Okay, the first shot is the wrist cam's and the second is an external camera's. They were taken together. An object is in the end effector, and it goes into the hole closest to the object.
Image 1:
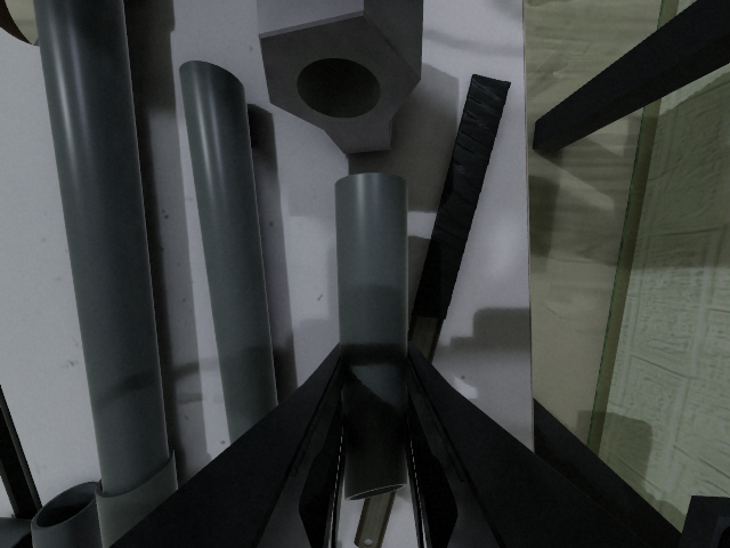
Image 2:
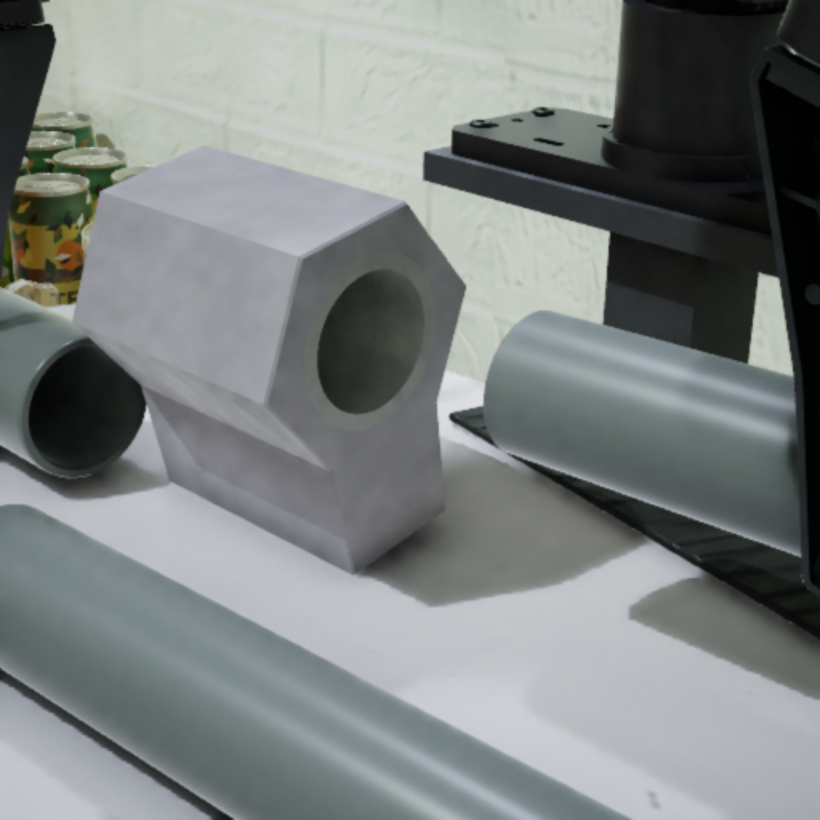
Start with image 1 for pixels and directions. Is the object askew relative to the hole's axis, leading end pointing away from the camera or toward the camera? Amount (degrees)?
away, 1°
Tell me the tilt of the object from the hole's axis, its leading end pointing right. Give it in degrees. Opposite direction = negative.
-1
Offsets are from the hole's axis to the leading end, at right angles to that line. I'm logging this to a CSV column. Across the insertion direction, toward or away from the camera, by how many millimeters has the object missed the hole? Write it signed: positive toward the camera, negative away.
-1.6
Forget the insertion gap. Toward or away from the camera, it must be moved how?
Toward the camera
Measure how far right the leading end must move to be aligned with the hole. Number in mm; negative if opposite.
-10.8
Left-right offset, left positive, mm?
-10.8 mm
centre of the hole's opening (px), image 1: (339, 93)
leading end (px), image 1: (370, 185)
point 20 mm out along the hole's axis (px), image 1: (340, 156)
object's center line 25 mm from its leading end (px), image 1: (371, 254)
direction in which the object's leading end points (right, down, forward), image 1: [-0.02, -0.99, -0.10]
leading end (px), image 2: (530, 382)
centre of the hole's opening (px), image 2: (372, 342)
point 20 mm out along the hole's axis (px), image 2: (452, 371)
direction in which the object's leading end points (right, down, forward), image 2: [-0.73, -0.26, 0.63]
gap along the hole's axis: 29.1 mm
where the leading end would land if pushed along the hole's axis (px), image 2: (412, 340)
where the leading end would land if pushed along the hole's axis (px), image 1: (371, 98)
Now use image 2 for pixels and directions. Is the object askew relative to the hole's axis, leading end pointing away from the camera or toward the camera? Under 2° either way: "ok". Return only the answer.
ok
